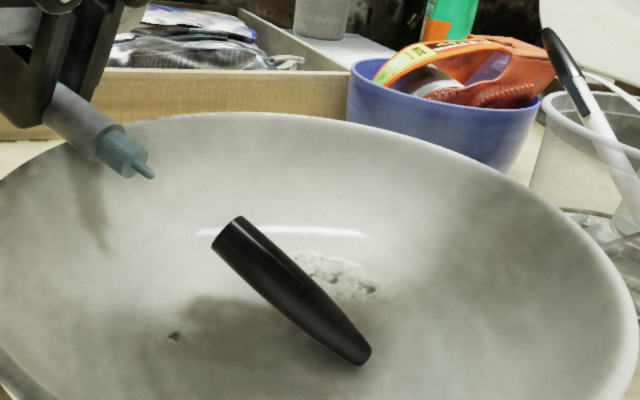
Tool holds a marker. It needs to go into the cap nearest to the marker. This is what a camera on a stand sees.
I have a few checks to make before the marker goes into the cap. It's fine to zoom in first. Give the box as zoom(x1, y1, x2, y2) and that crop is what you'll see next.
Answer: zoom(50, 70, 270, 290)
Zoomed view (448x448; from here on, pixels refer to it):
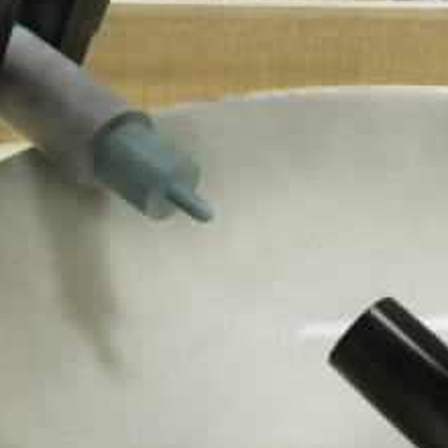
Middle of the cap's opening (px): (359, 329)
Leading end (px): (211, 218)
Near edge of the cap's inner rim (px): (353, 323)
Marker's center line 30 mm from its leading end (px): (43, 97)
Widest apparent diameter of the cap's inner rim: 81 px
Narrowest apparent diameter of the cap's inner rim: 15 px
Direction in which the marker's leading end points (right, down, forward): [0.81, 0.56, -0.16]
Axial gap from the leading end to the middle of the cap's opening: 23.3 mm
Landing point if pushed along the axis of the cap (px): (341, 336)
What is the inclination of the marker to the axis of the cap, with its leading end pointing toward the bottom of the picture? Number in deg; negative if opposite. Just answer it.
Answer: -6
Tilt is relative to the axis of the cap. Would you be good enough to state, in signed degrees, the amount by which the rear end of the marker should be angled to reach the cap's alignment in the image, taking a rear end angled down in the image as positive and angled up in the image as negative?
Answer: -6°
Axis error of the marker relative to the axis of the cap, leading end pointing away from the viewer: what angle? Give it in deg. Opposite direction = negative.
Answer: -5
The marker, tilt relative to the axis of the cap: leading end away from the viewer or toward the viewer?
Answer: Toward
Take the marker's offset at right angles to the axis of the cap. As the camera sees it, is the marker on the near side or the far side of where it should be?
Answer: the near side
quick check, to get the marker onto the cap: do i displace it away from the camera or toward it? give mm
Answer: away from the camera, 5.4 mm
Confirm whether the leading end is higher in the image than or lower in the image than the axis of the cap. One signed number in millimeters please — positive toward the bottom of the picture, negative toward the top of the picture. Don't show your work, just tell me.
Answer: +2.3
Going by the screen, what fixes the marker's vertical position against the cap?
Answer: Bring it higher
